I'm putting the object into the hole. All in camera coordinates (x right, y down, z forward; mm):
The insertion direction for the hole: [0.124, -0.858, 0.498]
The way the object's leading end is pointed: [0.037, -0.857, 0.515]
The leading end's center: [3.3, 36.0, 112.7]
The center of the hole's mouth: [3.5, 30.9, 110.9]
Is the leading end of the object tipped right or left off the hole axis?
left
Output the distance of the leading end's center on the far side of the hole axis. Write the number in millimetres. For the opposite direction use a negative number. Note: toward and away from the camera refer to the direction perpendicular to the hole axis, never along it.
+4
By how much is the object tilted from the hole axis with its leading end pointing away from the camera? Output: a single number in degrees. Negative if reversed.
+1
